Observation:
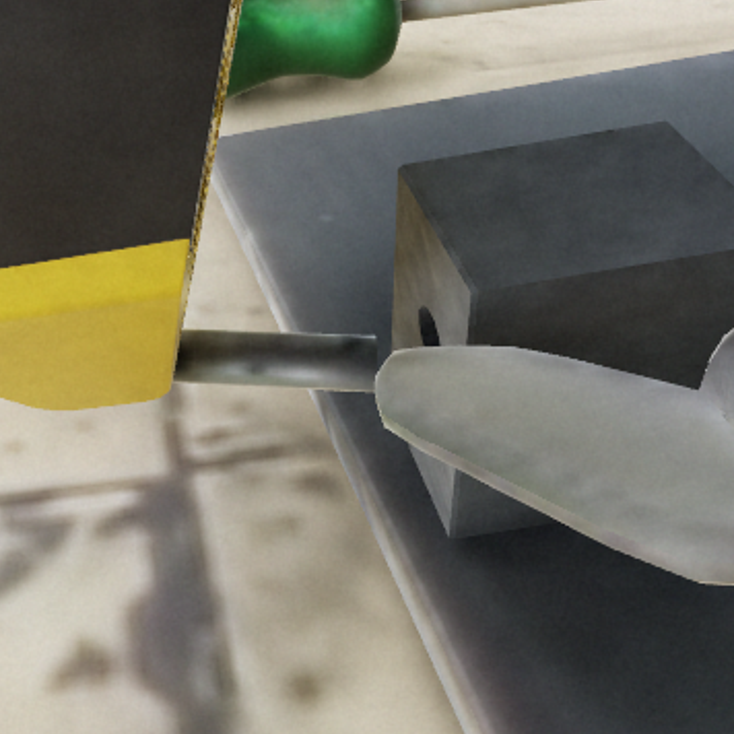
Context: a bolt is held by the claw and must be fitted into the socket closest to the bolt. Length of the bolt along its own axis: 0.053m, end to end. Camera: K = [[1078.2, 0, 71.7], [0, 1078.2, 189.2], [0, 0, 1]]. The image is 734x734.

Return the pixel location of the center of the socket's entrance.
[429, 336]
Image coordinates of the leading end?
[375, 364]
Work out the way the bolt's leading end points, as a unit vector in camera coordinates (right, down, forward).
[0.98, 0.01, -0.20]
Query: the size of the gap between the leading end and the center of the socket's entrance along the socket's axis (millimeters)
6
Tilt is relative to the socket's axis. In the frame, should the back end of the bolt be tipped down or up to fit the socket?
down
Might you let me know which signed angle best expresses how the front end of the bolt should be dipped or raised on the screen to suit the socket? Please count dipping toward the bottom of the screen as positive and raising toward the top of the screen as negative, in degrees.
-12°
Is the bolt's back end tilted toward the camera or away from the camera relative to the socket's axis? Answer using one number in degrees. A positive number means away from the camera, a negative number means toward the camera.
9
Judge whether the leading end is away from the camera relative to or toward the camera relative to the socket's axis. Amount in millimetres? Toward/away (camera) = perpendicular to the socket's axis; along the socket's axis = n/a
2 mm away
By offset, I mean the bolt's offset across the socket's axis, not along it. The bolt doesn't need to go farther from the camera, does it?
No, it doesn't.
